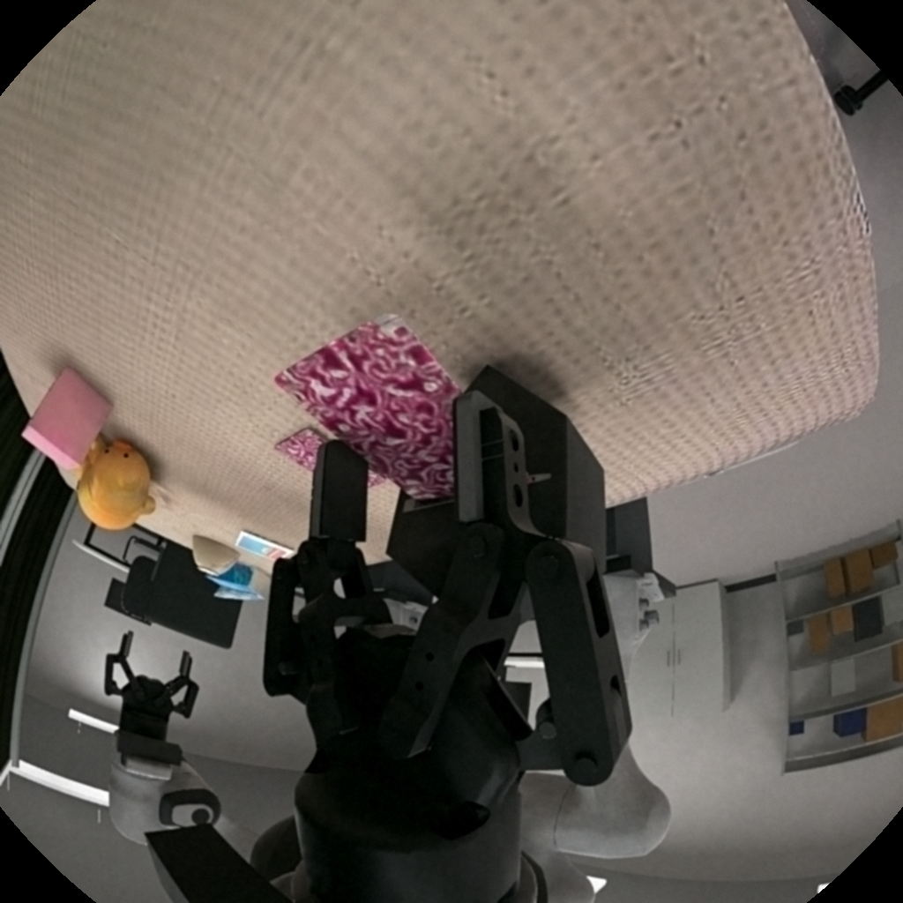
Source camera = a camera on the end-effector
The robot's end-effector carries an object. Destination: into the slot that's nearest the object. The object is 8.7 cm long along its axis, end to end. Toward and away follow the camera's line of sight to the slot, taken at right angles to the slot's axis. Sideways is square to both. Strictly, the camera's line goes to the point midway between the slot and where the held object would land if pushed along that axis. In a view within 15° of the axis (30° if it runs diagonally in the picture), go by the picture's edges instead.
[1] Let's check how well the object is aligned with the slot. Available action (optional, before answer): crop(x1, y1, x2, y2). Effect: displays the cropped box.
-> crop(170, 210, 640, 680)
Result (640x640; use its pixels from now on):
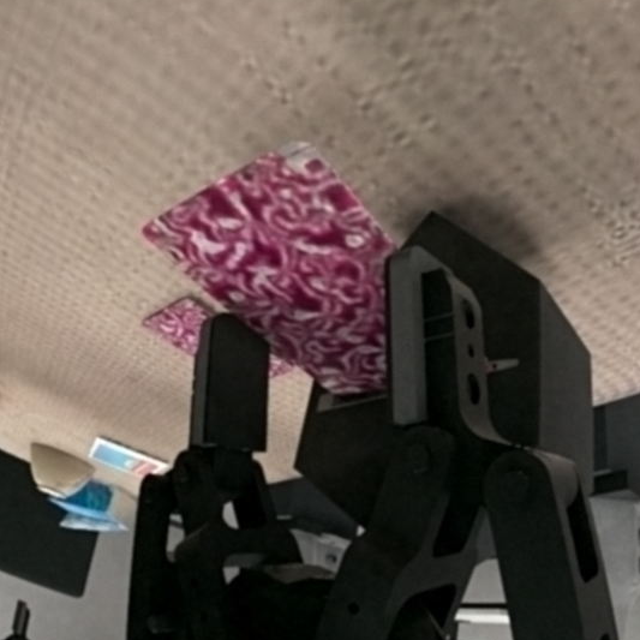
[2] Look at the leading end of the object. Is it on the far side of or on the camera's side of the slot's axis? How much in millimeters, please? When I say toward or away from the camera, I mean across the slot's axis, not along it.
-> 4 mm to the camera's side
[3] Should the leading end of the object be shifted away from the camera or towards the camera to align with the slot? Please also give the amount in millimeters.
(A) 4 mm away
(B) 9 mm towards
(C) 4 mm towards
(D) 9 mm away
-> A
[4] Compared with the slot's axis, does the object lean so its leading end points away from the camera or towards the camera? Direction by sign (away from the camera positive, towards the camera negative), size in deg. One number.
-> +1
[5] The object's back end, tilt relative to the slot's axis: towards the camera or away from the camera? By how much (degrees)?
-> 1° towards
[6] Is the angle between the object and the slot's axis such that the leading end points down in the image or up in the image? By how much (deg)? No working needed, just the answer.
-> 5° down
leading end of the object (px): x=409, y=384
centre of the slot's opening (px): x=406, y=381
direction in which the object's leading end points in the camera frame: [0.54, 0.55, 0.64]
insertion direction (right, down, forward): [0.60, 0.49, 0.63]
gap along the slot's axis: 2 mm
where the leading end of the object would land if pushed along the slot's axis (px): x=412, y=387
